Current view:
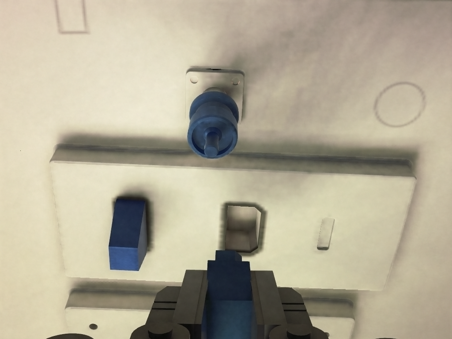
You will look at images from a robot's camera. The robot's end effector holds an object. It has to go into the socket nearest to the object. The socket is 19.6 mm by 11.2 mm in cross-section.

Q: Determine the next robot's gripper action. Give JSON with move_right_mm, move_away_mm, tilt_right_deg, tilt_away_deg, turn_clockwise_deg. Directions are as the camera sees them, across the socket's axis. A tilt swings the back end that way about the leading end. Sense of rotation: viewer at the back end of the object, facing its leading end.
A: {"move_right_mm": 5.0, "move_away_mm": 0.7, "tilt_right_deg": 0, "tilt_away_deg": 7, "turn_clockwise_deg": 3}
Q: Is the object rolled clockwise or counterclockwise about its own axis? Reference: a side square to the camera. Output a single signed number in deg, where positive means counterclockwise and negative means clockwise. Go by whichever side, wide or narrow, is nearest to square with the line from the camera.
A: -1.0
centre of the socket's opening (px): x=242, y=230
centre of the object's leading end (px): x=228, y=273
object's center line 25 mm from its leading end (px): x=228, y=330
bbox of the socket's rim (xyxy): [225, 206, 261, 252]
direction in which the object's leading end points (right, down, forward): [0.00, -0.43, 0.90]
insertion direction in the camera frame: [0.00, -0.54, 0.84]
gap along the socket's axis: 21.3 mm
